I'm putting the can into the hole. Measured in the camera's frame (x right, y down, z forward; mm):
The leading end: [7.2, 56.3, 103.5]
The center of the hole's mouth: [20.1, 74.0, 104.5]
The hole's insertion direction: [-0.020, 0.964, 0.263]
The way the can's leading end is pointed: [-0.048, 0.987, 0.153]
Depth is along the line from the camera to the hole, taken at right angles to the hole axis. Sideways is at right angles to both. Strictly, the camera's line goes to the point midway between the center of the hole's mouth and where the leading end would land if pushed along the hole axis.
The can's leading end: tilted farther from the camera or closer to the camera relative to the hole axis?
Closer
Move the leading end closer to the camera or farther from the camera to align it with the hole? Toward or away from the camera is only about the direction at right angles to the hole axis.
Closer
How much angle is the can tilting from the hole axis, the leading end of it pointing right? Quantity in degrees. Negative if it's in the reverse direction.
0
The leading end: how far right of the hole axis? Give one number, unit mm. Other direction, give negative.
-13.6
